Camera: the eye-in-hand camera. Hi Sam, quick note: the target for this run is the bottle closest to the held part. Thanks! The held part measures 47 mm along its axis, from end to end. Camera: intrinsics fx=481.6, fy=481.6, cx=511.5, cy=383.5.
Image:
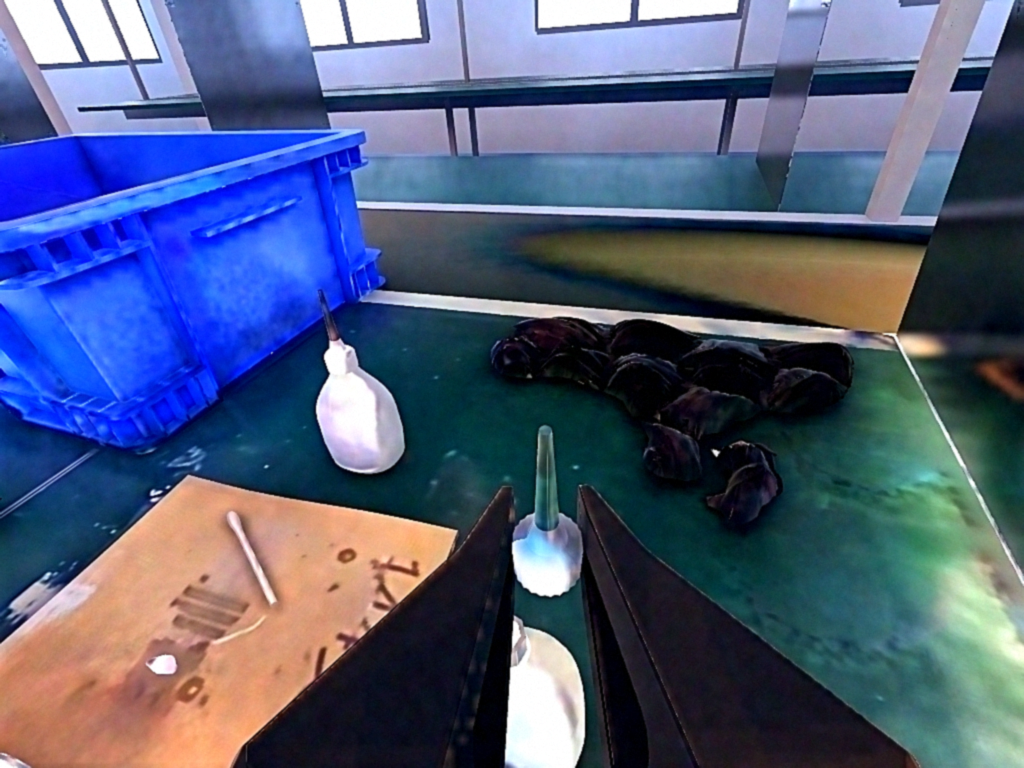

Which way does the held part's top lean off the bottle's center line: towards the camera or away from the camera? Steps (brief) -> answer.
Bottom at (547, 562)
30 mm back along its center line: (546, 487)
If it were straight, that would be at (545, 471)
The difference has a component of 15.4 px towards the camera
At about 3.8 px/mm, that's 15.4 / 3.8 = 4.1 mm
Its top leans asin(4.1 / 30) = 8° that way, so its bottom points away from the camera
Final answer: towards

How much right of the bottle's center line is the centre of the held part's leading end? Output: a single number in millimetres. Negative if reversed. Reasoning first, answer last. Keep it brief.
Bottom at (547, 562), bottle at (503, 633)
Gap along the axis ≈ 33.6 mm
Pushed straight on, it lands at (549, 636)
Its miss has a component of 45.5 px right
Scale that way ≈ 3.62 px/mm
Offset = 45.5 / 3.62 = 12.6 mm
Final answer: 12.6

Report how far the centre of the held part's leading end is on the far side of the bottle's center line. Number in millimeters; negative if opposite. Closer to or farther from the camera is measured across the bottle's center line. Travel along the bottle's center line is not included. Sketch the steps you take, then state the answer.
Bottom at (547, 562), bottle at (503, 633)
Gap along the axis ≈ 33.6 mm
Pushed straight on, it lands at (549, 636)
Its miss has a component of 6.9 px towards the camera
Scale that way ≈ 3.63 px/mm
Offset = 6.9 / 3.63 = 1.9 mm
Final answer: -1.9

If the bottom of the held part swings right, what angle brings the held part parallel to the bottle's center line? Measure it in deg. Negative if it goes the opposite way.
-1
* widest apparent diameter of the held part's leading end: 70 px
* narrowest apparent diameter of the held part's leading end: 66 px
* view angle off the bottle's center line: 28°
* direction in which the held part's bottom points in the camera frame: [0.06, 0.73, 0.68]
